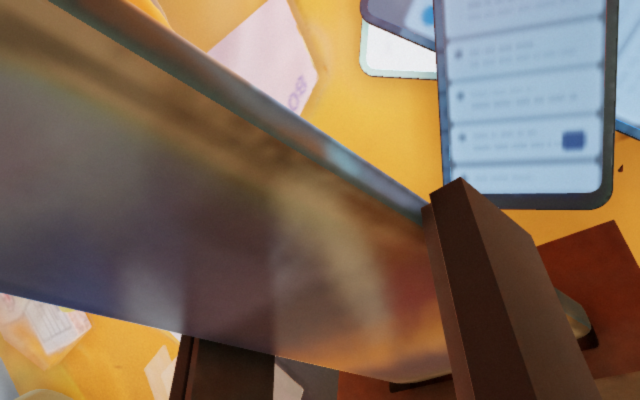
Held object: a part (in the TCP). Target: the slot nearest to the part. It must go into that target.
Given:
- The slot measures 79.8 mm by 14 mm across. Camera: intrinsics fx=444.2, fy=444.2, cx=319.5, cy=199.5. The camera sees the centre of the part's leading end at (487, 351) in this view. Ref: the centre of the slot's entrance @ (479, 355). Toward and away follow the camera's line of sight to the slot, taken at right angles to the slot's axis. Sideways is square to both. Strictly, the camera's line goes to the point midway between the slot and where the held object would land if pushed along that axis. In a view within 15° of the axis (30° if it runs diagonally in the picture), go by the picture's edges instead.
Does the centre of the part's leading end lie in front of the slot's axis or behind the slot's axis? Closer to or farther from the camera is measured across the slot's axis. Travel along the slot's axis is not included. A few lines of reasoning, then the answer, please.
Leading end at (487, 351), slot at (479, 355)
Gap along the axis ≈ 5.2 mm
Pushed straight in, it lands at (494, 357)
Its miss has a component of 12.3 px toward the viewer
Scale that way ≈ 2.52 px/mm
Offset = 12.3 / 2.52 = 4.9 mm
Answer: In front
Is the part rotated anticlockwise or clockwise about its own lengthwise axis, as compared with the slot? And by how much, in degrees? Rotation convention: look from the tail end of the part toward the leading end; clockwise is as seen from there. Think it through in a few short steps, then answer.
Across its leading end, its midline runs from (484, 339) to (491, 363)
Matched to the slot, that would run from (484, 339) to (491, 363)
So it's rolled about 0°
Answer: 0 deg
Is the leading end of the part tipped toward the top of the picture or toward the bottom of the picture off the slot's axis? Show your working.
Leading end at (487, 351)
50 mm back along its center line: (405, 320)
If it were straight, that would be at (415, 278)
The difference has a component of 36.7 px toward the bottom of the picture
At about 3.33 px/mm, that's 36.7 / 3.33 = 11.0 mm
Its tail end leans asin(11.0 / 50) = 13° that way, so its leading end points toward the top of the picture
Answer: Up
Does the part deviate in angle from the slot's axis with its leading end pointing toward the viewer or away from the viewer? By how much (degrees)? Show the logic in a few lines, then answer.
Leading end at (487, 351)
50 mm back along its center line: (405, 320)
If it were straight, that would be at (415, 278)
The difference has a component of 18.2 px toward the viewer
At about 2.49 px/mm, that's 18.2 / 2.49 = 7.3 mm
Its tail end leans asin(7.3 / 50) = 8° that way, so its leading end points away from the viewer
Answer: 8 deg away
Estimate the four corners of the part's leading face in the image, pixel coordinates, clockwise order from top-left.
(410, 362), (577, 311), (587, 337), (414, 384)
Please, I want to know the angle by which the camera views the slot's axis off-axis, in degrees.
34
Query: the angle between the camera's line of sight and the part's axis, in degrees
28
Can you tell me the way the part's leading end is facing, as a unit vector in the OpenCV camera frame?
[0.71, 0.38, 0.59]
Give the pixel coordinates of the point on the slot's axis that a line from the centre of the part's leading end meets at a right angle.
(472, 349)
